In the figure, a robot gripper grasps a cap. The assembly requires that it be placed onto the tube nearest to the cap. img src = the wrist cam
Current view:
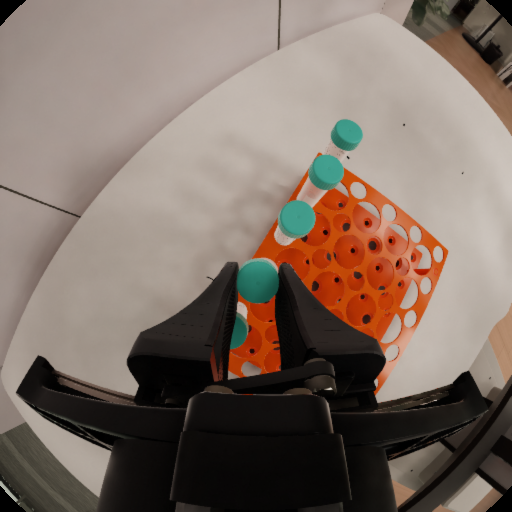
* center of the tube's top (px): (263, 273)
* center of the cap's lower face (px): (257, 279)
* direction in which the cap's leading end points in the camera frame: [0.00, -0.08, 1.00]
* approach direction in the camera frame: [0.00, 0.07, 1.00]
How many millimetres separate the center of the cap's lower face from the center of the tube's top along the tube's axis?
Can't tell exactly from nearly end-on: about 0 to 14 mm. A side view would help.
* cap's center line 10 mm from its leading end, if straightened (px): (257, 279)
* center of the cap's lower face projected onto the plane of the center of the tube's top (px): (257, 278)
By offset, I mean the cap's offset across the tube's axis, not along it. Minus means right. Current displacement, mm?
3.1 mm
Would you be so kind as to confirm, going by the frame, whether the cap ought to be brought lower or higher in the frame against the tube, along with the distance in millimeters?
Higher, 3.0 mm
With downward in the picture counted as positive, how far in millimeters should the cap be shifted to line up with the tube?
-3.0 mm
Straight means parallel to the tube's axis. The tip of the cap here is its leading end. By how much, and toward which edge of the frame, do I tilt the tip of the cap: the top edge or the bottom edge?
9.0° toward the bottom edge
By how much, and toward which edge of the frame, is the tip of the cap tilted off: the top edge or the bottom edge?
9.0° toward the top edge
